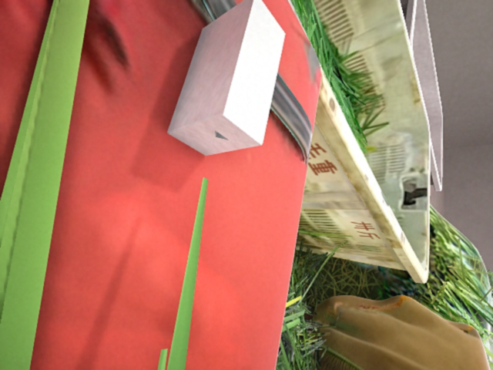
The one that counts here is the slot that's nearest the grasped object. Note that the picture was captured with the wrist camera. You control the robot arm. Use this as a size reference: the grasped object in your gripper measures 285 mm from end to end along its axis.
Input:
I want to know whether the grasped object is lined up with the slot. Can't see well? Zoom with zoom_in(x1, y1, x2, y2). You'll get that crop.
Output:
zoom_in(110, 70, 310, 270)
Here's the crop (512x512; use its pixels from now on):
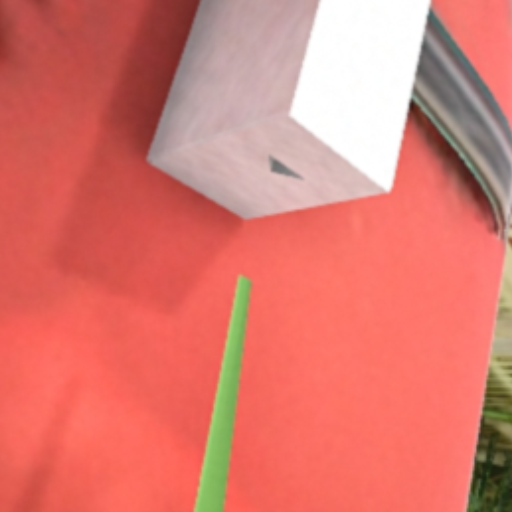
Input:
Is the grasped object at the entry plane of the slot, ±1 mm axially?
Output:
no
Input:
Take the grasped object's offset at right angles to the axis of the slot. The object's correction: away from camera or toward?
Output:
Away from the camera.
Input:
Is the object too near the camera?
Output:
Yes
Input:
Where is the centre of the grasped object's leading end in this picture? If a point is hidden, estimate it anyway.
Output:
[244, 277]
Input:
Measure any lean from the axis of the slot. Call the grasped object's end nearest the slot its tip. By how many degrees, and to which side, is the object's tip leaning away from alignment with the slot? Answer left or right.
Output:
5.3 degrees, left
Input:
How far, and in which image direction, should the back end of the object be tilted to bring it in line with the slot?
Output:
5.3° to the left
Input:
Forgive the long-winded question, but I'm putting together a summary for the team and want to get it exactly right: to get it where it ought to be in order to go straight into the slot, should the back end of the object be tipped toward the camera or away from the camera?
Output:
Away
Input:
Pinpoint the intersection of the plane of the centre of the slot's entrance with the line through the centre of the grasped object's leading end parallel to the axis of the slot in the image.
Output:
[277, 155]
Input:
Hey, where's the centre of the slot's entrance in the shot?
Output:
[279, 169]
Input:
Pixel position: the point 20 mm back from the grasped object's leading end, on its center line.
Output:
[214, 458]
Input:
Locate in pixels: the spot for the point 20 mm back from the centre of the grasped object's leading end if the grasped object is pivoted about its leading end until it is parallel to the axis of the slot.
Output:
[195, 456]
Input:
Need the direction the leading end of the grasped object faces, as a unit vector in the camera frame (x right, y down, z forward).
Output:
[0.09, -0.92, 0.38]
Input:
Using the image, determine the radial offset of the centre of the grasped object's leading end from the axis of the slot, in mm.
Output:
4 mm
